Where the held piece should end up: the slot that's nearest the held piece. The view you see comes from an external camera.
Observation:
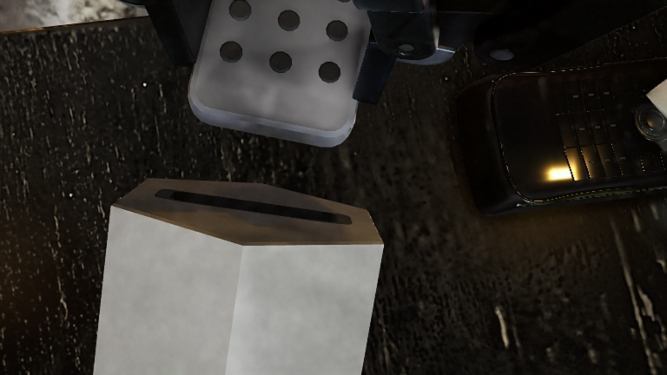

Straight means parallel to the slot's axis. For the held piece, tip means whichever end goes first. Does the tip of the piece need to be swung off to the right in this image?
Yes.
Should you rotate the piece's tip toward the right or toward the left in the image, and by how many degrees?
Toward the right, 3°
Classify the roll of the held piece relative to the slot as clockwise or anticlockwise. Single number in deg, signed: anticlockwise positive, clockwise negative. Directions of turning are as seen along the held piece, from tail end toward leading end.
1
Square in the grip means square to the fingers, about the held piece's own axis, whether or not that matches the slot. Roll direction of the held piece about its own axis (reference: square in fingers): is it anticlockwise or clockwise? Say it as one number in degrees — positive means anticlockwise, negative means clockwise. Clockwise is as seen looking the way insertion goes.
4
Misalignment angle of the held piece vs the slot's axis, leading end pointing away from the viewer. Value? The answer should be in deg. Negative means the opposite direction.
-22
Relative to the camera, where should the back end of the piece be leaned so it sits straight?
Toward the camera
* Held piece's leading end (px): (267, 132)
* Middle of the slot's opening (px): (255, 206)
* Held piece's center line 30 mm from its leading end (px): (287, 29)
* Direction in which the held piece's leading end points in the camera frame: [-0.16, 0.96, -0.23]
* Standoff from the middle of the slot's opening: 20.4 mm
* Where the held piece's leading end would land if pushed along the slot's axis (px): (256, 208)
